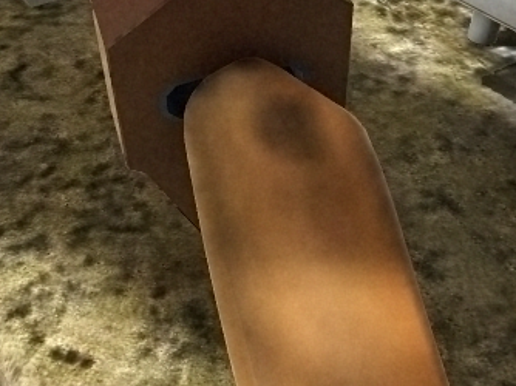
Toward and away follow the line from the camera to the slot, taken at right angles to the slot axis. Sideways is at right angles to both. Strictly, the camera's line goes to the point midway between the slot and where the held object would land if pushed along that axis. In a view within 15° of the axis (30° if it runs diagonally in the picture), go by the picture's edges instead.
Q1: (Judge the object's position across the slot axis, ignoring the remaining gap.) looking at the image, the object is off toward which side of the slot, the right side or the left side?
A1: the right side
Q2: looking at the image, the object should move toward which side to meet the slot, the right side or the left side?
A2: the left side
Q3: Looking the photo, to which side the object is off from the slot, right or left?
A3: Right
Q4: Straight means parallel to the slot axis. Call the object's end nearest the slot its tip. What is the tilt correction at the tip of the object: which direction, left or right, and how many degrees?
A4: Left, 5°
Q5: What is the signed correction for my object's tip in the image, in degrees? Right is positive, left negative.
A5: -5°
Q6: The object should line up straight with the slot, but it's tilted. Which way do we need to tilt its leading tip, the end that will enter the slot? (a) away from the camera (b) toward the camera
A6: b
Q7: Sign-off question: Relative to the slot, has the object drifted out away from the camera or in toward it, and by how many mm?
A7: In toward the camera, 3 mm
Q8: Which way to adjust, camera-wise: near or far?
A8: Far.
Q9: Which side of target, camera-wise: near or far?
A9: Near.
